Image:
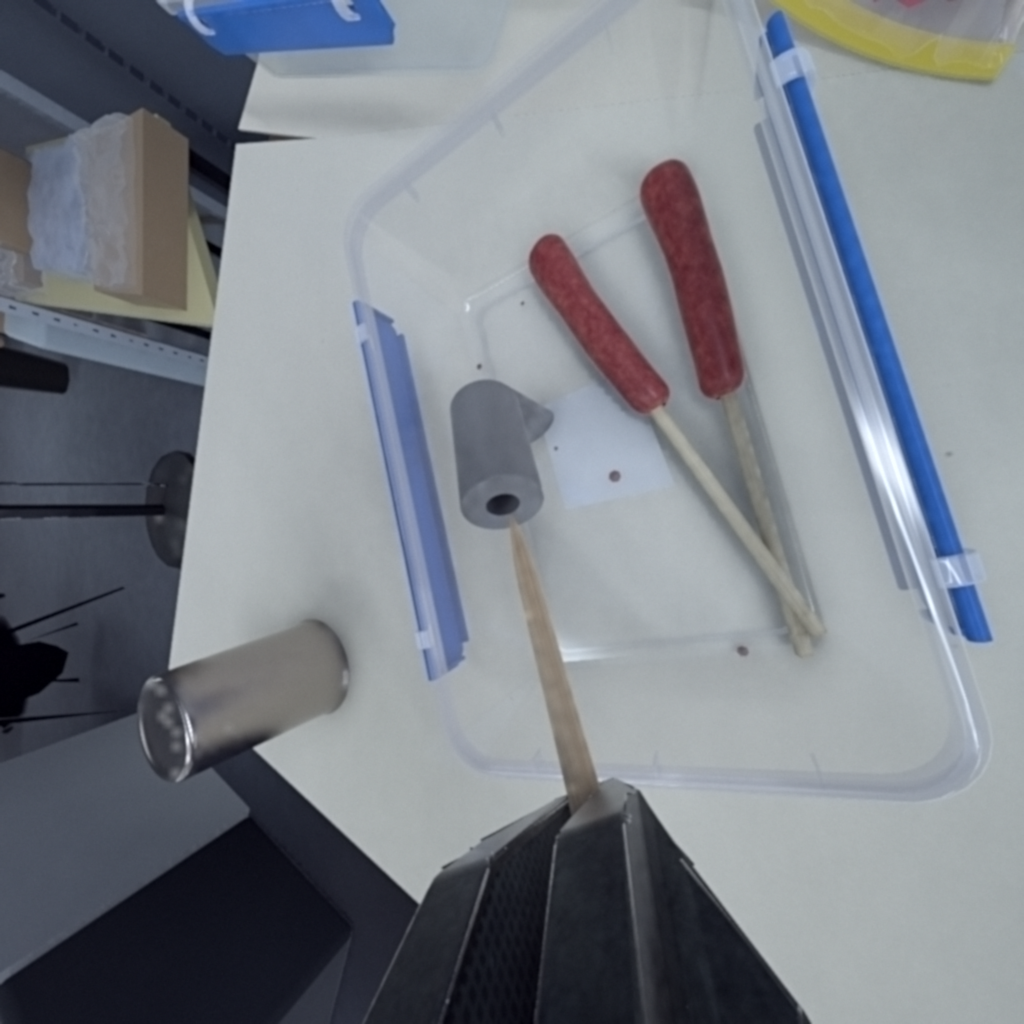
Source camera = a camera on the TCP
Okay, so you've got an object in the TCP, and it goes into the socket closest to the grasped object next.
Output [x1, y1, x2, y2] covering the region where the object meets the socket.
[420, 440, 600, 620]
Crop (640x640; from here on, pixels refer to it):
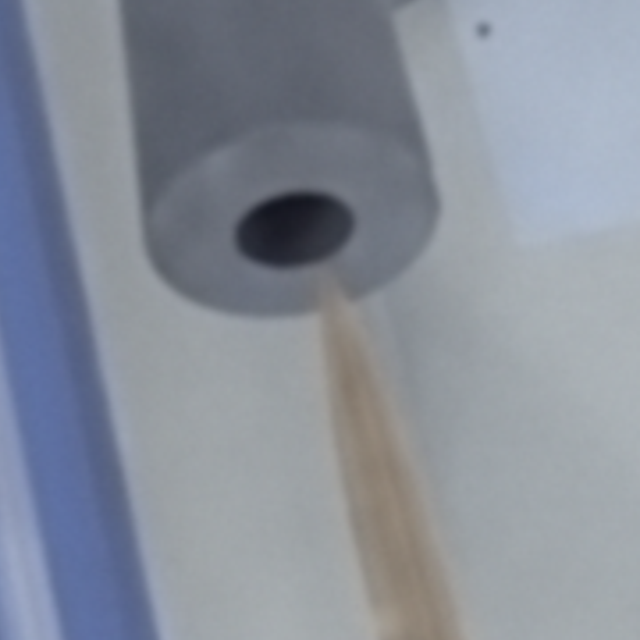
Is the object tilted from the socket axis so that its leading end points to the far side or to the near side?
far side
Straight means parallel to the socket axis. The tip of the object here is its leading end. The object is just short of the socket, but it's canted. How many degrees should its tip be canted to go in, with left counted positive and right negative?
-2°
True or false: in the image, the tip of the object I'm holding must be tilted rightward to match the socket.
True
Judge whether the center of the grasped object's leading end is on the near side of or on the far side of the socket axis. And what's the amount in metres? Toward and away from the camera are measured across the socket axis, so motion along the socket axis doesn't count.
near side, 0.004 m
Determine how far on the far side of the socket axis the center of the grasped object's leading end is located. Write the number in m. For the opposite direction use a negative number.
-0.004
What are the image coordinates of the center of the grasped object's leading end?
x=322, y=263
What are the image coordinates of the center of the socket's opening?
x=295, y=231
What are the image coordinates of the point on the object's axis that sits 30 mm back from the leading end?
x=406, y=582
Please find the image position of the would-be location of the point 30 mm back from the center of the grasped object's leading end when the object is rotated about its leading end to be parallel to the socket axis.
x=398, y=637
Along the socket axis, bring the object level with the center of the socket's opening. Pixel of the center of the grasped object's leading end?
x=308, y=192
